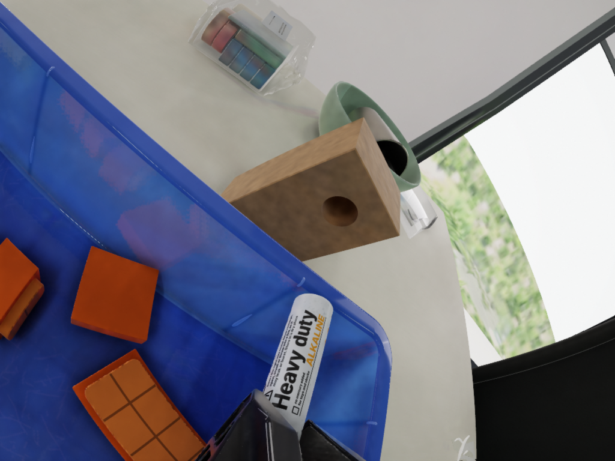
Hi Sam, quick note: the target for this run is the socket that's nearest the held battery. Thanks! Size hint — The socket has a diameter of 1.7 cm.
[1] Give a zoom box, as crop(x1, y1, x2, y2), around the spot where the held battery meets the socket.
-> crop(90, 120, 410, 440)
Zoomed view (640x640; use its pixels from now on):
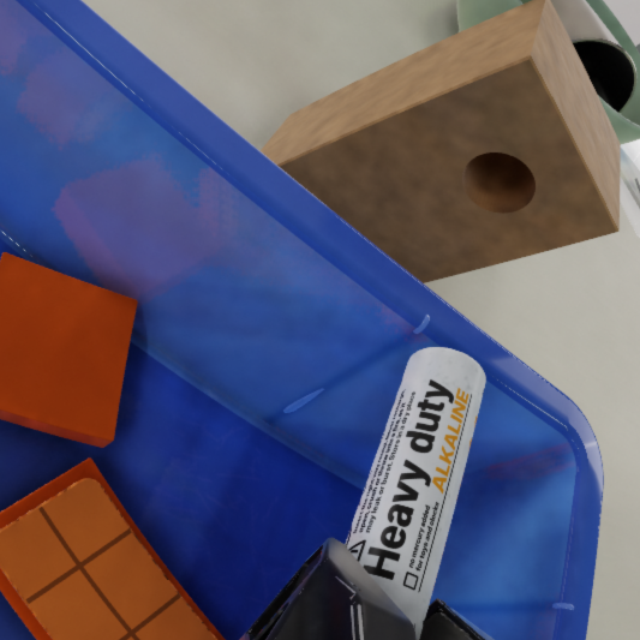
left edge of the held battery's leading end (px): (409, 358)
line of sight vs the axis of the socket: 37°
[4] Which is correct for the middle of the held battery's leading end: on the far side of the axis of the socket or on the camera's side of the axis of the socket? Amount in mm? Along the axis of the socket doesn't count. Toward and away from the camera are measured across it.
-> 5 mm to the far side
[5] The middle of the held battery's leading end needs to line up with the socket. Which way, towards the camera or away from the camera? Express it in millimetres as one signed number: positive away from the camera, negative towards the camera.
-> -5
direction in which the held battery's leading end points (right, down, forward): [0.24, -0.63, 0.74]
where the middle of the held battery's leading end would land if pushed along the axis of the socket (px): (496, 199)
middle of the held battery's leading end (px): (447, 369)
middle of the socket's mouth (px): (498, 183)
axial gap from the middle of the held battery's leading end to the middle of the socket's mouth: 49 mm
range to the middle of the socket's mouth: 14.2 cm
